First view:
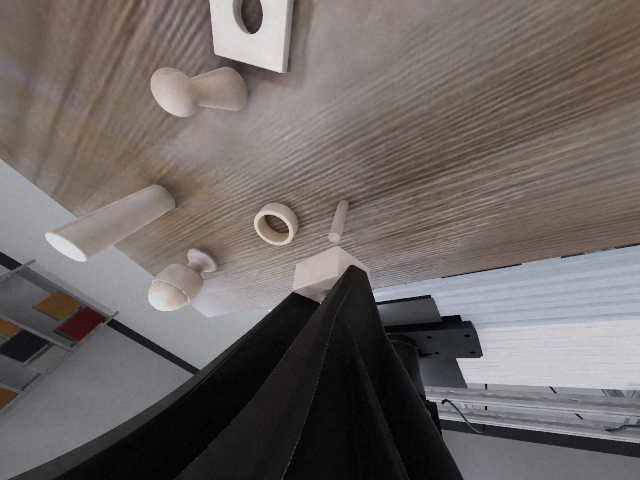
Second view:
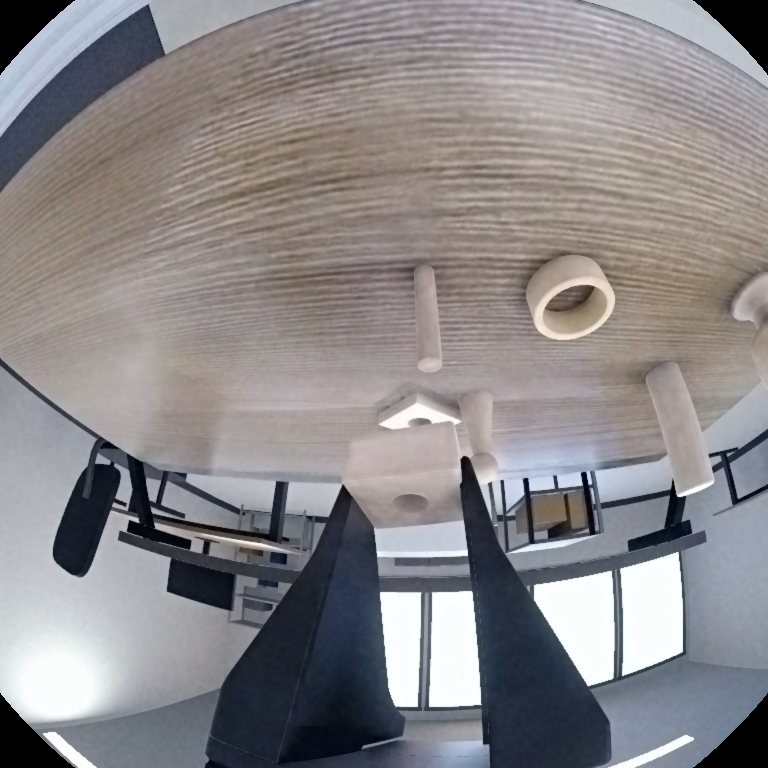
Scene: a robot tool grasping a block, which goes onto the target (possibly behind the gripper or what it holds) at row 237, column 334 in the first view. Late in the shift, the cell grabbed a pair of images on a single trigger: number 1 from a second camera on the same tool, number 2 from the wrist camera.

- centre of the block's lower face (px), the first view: (332,266)
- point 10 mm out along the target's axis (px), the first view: (331,247)
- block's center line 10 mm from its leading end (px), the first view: (332,283)
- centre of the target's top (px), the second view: (429,365)
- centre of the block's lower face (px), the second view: (411,459)
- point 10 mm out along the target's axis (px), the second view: (430,391)
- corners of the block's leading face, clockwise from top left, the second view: (347,435), (454,418), (466,478), (378,489)
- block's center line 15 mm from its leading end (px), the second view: (410,502)
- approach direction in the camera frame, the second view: [0.03, -0.84, 0.54]
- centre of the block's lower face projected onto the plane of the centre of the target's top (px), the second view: (410,370)
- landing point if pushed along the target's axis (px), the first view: (340,232)
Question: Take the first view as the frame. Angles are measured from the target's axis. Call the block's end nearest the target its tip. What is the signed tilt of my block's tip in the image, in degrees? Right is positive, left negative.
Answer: -11.0°
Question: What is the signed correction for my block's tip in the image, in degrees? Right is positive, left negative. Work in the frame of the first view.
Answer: 11.0°
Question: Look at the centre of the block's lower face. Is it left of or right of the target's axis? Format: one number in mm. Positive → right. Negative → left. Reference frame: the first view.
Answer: 4
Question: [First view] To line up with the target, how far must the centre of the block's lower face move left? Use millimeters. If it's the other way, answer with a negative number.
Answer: 4
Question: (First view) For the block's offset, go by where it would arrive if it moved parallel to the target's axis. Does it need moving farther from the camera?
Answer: Yes.
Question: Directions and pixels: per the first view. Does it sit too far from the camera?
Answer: No.
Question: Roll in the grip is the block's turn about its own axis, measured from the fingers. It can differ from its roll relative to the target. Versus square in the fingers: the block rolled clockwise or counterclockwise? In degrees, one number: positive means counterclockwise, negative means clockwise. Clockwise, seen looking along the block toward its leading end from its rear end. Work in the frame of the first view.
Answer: 0.4
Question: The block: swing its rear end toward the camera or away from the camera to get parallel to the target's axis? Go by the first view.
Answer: toward
